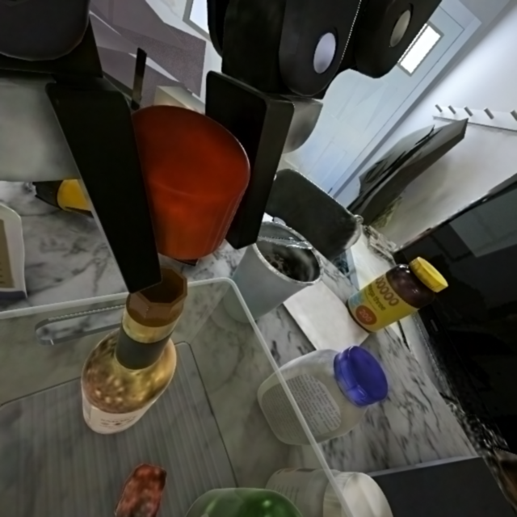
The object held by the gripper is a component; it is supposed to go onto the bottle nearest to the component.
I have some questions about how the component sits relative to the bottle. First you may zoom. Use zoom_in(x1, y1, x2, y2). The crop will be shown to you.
zoom_in(70, 50, 370, 350)
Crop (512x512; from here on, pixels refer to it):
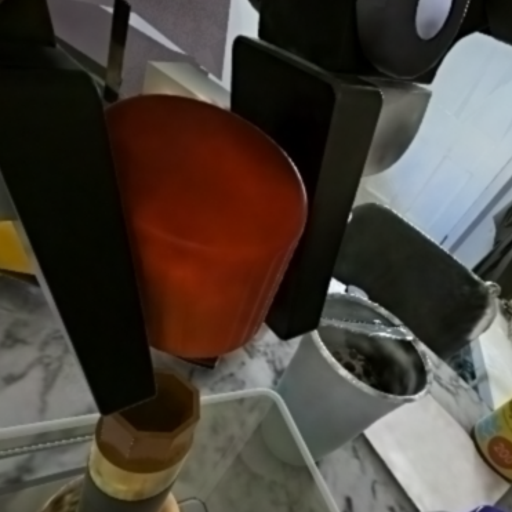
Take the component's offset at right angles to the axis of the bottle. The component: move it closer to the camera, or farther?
Farther
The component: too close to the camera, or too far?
Too close
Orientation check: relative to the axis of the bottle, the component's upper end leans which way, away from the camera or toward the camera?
toward
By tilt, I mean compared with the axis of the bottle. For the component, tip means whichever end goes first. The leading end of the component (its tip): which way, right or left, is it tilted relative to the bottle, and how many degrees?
Right, 2°
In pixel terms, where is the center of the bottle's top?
(156, 400)
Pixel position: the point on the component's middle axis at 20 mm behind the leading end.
(217, 187)
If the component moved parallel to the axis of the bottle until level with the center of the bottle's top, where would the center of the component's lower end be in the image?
(151, 405)
